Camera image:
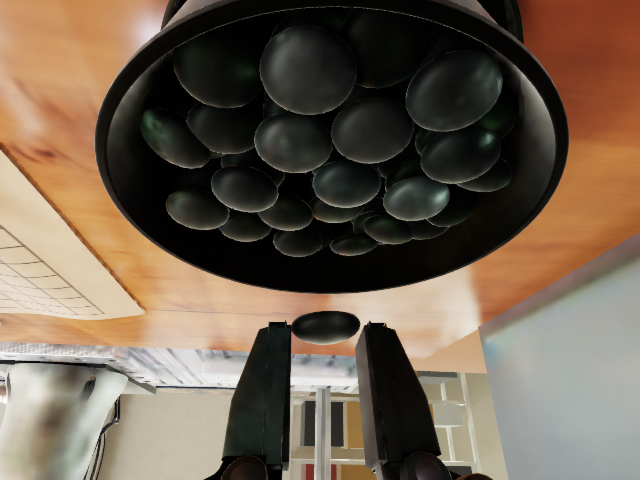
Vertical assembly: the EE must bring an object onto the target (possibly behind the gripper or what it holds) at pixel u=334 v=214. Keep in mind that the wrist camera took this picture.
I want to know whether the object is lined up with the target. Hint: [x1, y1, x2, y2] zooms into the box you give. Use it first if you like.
[230, 120, 460, 350]
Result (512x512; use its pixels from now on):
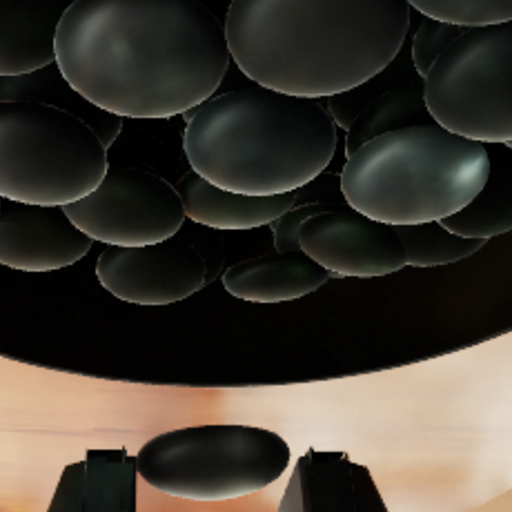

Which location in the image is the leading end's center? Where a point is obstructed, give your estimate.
(212, 446)

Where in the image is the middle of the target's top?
(233, 210)

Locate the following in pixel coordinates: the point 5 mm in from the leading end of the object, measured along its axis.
(214, 482)

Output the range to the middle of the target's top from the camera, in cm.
13.6 cm

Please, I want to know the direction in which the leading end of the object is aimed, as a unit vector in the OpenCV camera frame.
[-0.05, -0.87, 0.50]

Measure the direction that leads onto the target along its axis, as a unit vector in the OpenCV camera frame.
[0.01, -0.87, 0.50]

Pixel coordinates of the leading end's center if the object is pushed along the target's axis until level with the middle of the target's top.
(214, 203)

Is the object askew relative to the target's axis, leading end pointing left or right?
left

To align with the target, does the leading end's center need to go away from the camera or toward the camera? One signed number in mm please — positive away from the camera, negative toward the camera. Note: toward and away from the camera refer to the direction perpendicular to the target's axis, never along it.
2.1

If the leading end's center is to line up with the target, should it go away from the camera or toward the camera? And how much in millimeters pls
2.1 mm away
